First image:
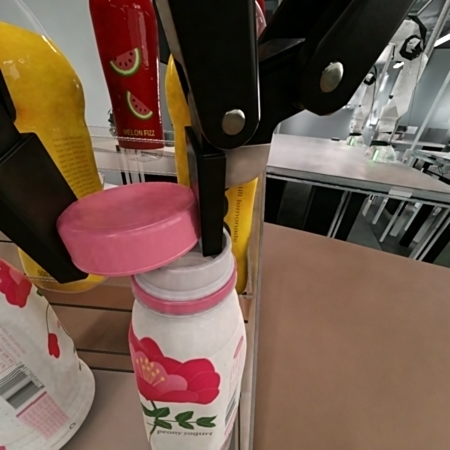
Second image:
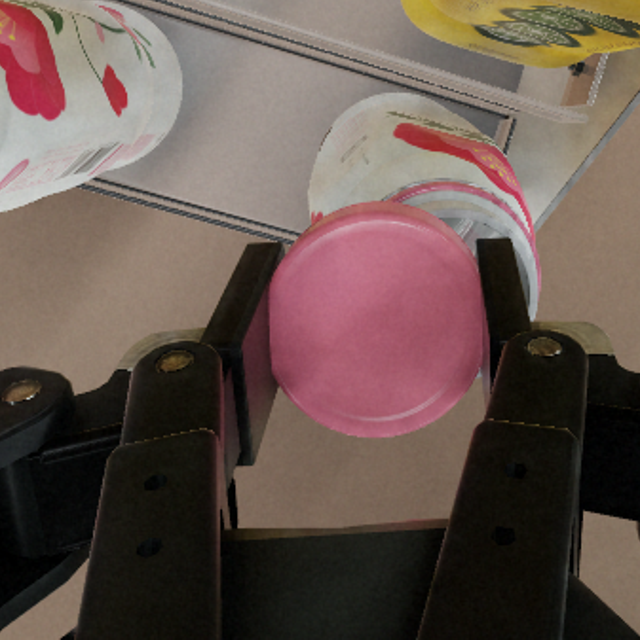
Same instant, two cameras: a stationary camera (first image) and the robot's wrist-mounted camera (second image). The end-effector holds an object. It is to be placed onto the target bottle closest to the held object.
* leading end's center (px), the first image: (142, 233)
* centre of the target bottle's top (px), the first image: (185, 238)
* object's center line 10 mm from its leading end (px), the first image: (135, 206)
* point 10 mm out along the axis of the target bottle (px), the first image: (183, 214)
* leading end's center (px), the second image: (379, 308)
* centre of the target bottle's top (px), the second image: (451, 296)
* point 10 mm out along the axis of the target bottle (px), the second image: (458, 311)
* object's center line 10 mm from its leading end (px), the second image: (376, 323)
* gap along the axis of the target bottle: 3.8 mm
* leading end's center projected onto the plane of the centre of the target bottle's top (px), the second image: (378, 302)
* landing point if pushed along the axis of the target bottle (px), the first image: (144, 242)
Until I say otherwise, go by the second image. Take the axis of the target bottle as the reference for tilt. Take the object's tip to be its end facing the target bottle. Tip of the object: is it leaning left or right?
Right.
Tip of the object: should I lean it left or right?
Left.
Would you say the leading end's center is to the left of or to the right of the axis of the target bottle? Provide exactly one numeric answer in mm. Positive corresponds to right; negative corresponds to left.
-13.6
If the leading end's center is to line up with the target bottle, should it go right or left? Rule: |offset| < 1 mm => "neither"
right
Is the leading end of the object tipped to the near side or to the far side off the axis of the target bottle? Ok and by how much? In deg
far side, 3°
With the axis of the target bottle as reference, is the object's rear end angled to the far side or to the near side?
near side
